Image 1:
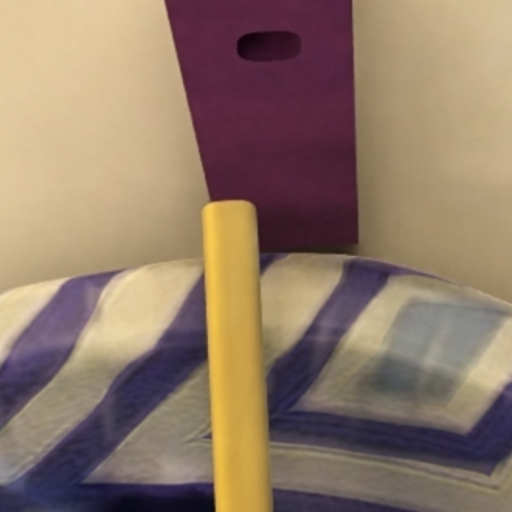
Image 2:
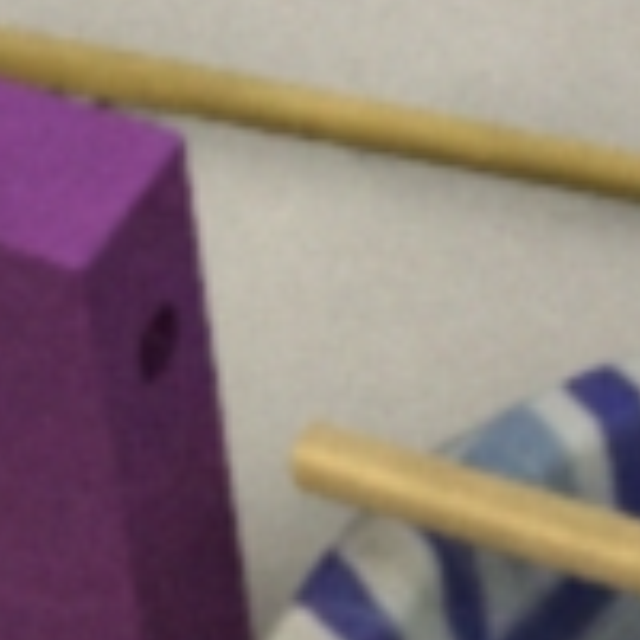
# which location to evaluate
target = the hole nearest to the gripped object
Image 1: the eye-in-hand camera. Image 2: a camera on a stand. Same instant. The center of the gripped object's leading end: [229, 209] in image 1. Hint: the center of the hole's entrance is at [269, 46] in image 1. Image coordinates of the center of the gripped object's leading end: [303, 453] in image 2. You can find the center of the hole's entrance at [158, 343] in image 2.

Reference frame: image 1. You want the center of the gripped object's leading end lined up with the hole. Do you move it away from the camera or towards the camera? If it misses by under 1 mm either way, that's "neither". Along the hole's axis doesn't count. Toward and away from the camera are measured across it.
towards
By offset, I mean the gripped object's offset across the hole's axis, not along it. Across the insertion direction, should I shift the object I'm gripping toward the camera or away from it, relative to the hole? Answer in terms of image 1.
I should shift it toward the camera.
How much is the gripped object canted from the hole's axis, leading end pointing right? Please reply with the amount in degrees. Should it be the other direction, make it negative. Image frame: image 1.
-1.1
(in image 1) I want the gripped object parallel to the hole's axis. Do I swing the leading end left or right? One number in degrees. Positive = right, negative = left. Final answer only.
+1.1
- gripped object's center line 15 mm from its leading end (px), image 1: [236, 362]
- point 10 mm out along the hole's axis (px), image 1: [272, 143]
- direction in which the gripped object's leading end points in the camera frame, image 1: [-0.04, -0.94, 0.33]
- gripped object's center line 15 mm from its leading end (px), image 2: [472, 506]
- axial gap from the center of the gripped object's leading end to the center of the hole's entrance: 15.5 mm
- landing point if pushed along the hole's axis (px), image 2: [134, 397]
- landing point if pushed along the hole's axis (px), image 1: [224, 59]
